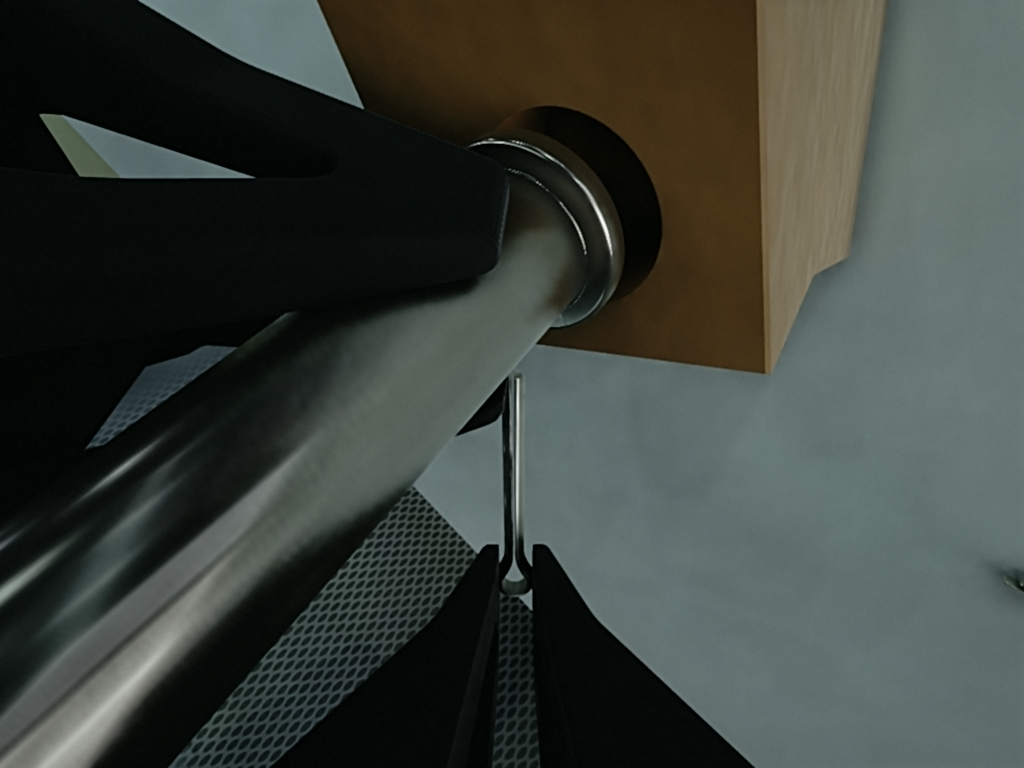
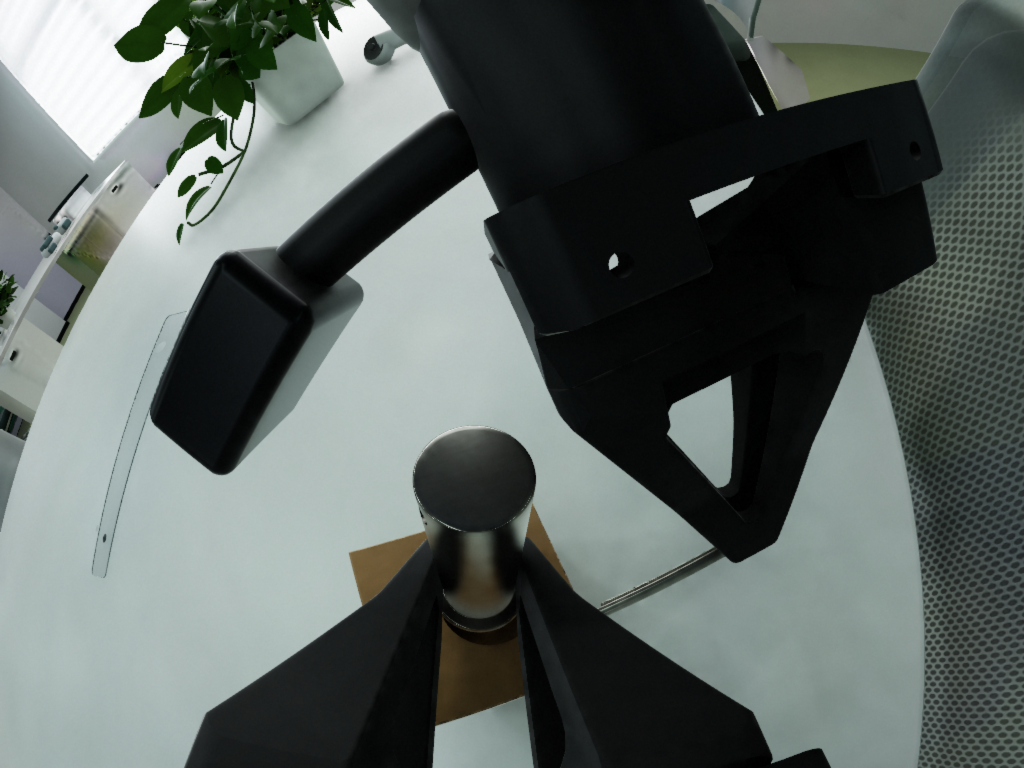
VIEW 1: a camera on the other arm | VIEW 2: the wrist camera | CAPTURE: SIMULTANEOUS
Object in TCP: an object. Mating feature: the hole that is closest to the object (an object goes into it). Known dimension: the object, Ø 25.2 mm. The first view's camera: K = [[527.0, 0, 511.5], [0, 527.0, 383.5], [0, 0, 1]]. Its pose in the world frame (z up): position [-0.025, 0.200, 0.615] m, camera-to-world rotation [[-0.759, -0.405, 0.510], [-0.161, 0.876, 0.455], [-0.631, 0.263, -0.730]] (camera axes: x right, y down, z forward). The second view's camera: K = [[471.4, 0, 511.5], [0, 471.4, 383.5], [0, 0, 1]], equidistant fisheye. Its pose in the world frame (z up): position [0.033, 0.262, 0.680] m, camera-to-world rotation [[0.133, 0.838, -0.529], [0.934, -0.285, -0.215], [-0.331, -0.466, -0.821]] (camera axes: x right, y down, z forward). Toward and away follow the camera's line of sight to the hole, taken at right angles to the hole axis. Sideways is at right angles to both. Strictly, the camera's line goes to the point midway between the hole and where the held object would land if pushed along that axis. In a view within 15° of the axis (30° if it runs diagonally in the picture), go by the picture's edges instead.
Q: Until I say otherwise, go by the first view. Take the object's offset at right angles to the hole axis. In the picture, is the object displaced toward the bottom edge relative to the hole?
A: No
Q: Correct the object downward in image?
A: Yes
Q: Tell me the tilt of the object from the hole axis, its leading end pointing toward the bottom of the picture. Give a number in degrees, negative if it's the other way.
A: 0
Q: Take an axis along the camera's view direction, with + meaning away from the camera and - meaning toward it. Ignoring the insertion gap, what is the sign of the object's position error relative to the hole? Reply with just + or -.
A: -
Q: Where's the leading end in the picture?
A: (532, 232)
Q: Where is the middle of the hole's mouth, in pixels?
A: (561, 217)
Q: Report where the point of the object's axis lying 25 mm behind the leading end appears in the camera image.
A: (401, 353)
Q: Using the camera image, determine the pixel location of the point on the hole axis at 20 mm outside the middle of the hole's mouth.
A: (477, 297)
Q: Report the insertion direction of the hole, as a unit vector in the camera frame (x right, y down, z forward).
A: [0.54, -0.64, 0.55]
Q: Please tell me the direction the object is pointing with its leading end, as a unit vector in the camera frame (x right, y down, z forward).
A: [0.54, -0.64, 0.55]
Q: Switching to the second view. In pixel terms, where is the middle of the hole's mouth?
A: (488, 597)
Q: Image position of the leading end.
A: (479, 588)
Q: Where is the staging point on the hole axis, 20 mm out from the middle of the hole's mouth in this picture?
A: (488, 577)
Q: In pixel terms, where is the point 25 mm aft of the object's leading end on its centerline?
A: (477, 558)
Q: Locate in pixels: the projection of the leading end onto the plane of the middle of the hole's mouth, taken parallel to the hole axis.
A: (479, 595)
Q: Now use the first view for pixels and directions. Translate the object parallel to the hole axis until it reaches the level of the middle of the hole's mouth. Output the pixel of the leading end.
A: (565, 201)
